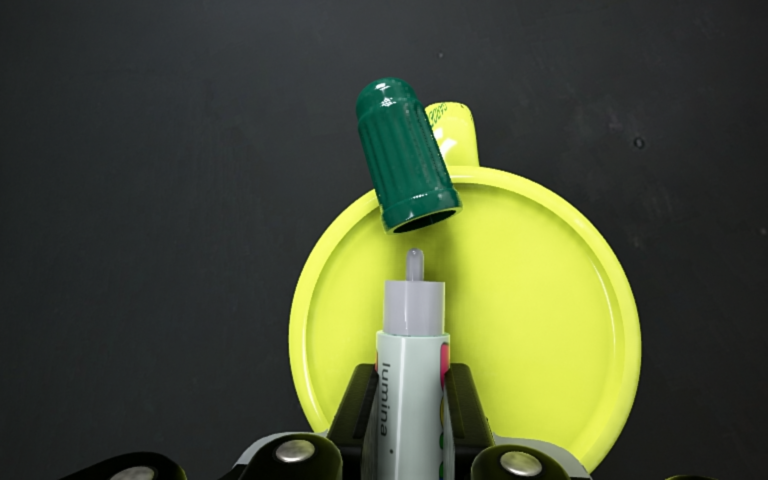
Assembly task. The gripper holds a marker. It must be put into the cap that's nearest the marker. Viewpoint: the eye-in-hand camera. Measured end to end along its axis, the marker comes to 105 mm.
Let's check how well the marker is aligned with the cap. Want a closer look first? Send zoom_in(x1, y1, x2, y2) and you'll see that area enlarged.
zoom_in(310, 120, 650, 460)
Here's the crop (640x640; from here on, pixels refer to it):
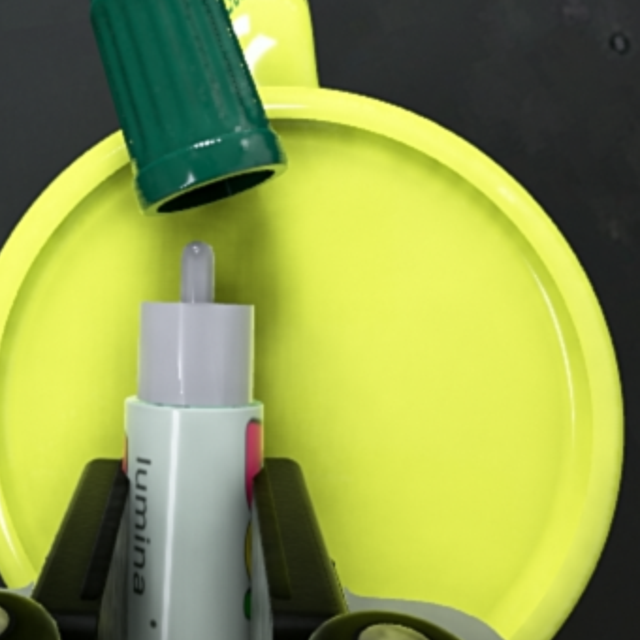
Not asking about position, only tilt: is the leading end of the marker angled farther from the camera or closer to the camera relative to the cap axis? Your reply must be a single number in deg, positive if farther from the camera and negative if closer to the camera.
0
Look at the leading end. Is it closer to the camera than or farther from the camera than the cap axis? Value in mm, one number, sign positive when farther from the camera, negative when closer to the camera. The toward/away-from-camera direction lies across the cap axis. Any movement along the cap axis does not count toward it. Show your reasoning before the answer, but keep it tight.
Leading end at (198, 240), cap at (215, 192)
Gap along the axis ≈ 4.9 mm
Pushed straight in, it lands at (185, 202)
Its miss has a component of 0.4 px farther from the camera
Scale that way ≈ 1.29 px/mm
Offset = 0.4 / 1.29 = 0.3 mm
Final answer: 0.3
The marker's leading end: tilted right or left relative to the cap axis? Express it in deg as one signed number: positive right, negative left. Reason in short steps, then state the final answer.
Leading end at (198, 240)
30 mm back along its center line: (193, 499)
If it were straight, that would be at (278, 489)
The difference has a component of 83.8 px left
At about 8.69 px/mm, that's 83.8 / 8.69 = 9.6 mm
Its back end leans asin(9.6 / 30) = 19° that way, so its leading end points right
Final answer: 19
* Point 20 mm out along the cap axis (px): (268, 353)
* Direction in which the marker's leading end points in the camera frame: [0.02, -0.99, 0.11]
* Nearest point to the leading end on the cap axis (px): (228, 230)
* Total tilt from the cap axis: 19°
